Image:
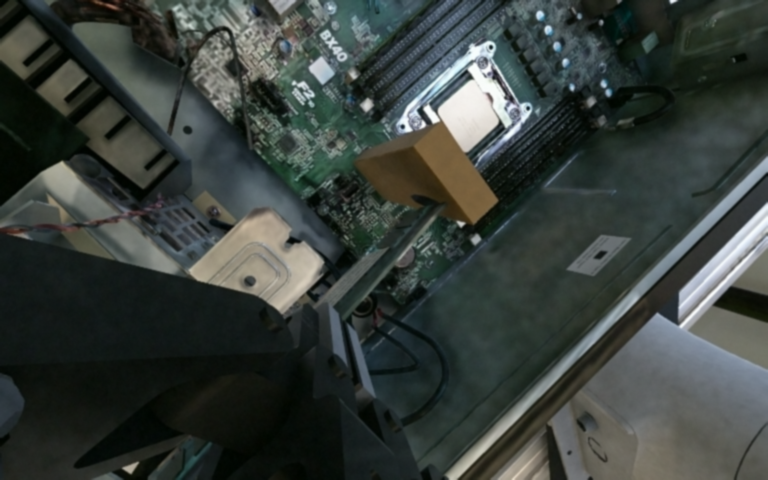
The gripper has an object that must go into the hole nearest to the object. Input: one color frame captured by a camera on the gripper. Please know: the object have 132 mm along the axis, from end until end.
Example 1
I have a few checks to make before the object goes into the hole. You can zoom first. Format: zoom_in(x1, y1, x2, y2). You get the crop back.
zoom_in(280, 130, 490, 340)
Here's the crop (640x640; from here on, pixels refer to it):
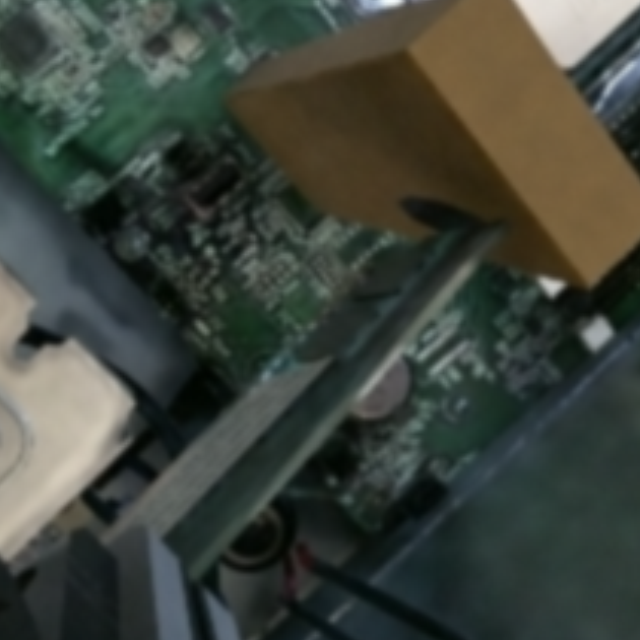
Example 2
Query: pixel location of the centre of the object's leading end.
[439, 237]
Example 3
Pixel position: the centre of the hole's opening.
[441, 217]
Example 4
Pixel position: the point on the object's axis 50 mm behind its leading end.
[199, 494]
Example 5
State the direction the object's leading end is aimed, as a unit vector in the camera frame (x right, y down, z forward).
[0.63, -0.67, 0.39]
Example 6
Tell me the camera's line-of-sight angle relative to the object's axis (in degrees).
58°
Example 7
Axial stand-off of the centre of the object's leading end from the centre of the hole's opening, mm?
6.6 mm
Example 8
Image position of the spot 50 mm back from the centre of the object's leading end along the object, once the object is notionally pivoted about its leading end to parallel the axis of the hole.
[178, 480]
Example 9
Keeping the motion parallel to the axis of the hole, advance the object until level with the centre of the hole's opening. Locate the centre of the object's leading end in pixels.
[472, 206]
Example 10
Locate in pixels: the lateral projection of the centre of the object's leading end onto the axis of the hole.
[411, 245]
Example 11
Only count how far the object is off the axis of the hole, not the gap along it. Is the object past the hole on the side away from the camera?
No
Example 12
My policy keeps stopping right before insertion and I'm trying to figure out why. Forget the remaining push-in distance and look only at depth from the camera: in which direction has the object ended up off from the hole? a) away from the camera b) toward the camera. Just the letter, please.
b
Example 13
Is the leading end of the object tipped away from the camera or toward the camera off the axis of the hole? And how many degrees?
Away, 20°
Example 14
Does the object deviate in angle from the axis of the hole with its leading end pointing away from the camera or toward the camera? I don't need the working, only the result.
Away
